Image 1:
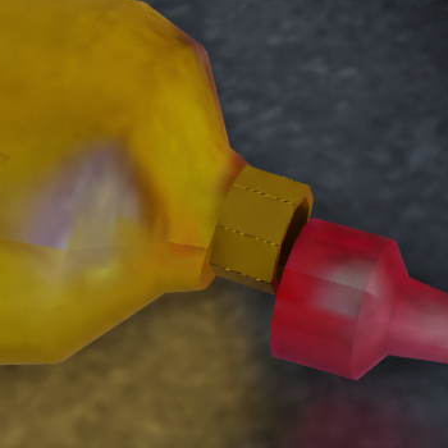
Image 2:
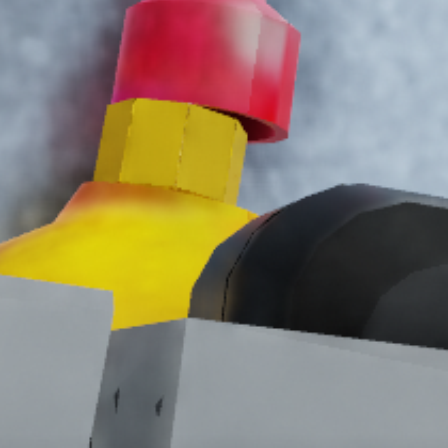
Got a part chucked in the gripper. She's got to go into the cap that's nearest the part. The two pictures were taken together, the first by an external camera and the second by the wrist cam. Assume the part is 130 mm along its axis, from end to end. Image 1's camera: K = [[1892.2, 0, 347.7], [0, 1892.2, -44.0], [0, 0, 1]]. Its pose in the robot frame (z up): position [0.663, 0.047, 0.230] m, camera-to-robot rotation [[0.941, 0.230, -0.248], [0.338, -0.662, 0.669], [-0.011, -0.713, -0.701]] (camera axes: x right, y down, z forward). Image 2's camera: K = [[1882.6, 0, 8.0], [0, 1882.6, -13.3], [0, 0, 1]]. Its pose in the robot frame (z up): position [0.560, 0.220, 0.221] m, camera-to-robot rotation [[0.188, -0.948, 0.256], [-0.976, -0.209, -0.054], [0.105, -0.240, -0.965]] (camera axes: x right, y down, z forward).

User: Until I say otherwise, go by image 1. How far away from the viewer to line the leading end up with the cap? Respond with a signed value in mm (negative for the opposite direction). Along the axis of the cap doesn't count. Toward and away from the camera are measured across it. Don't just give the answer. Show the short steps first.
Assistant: Image 1: leading end at (292, 240), cap at (296, 287)
Image 2: leading end at (177, 120), cap at (199, 120)
Let g be the gap along the axis, d the offset away from image 1's camera, and s the offset downward in image 1
s ≈ -5.8 mm
In image 1 it looks 2.2 mm out along the axis: 0.97 g - 0.24 d = 2.2
In image 2 it looks -2.3 mm across the axis (right is positive): -0.69 d + 0.72 s = -2.3
Solving: g = 1.6 mm, d = -2.7 mm
=> 2.7

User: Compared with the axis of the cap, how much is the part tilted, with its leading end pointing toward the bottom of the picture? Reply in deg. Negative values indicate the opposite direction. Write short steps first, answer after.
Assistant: Leading end at (292, 240)
30 mm back along its center line: (89, 173)
If it were straight, that would be at (89, 183)
The difference has a component of 9.9 px toward the top of the picture
At about 7.34 px/mm, that's 9.9 / 7.34 = 1.3 mm
Its tail end leans asin(1.3 / 30) = 2° that way, so its leading end points toward the bottom of the picture
=> 2

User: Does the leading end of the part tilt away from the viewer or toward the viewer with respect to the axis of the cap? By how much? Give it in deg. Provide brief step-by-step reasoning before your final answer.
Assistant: Leading end at (292, 240)
30 mm back along its center line: (89, 173)
If it were straight, that would be at (89, 183)
The difference has a component of 3.4 px toward the viewer
At about 2.56 px/mm, that's 3.4 / 2.56 = 1.3 mm
Its tail end leans asin(1.3 / 30) = 2° that way, so its leading end points away from the viewer
=> away, 2°
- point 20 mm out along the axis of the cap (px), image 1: (160, 248)
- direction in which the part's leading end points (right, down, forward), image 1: [0.94, 0.28, -0.22]
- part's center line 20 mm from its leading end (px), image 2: (145, 303)
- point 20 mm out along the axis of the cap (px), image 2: (169, 300)
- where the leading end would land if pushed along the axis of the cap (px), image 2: (180, 106)
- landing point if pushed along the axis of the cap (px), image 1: (304, 243)
